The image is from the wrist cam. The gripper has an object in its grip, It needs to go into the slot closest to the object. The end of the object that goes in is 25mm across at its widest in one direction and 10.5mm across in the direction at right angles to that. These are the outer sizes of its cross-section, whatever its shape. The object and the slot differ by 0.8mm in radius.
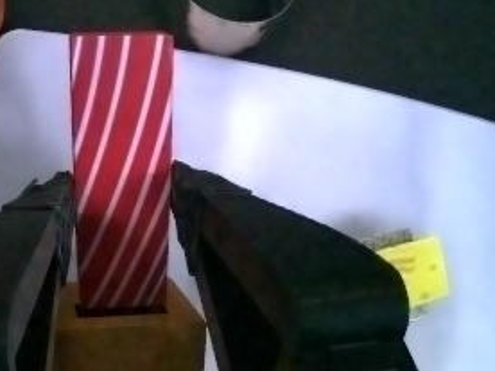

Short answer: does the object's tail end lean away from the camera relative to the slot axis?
no

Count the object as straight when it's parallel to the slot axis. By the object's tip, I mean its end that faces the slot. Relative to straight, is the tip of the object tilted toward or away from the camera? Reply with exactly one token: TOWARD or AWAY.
AWAY
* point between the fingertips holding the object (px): [120, 172]
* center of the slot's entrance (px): [120, 308]
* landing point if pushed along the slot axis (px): [121, 307]

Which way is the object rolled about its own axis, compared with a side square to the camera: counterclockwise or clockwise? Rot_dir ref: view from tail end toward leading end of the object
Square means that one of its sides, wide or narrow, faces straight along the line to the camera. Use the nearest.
counterclockwise
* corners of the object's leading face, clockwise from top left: [77, 292], [159, 286], [166, 305], [80, 311]
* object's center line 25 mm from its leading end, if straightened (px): [121, 215]
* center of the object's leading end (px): [121, 299]
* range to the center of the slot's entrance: 16.3 cm
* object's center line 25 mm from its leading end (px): [121, 221]
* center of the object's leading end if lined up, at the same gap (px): [120, 300]

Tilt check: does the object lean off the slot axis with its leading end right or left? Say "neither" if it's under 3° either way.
neither

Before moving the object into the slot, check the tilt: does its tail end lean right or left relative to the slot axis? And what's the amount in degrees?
0°
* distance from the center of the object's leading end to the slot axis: 0.001 m
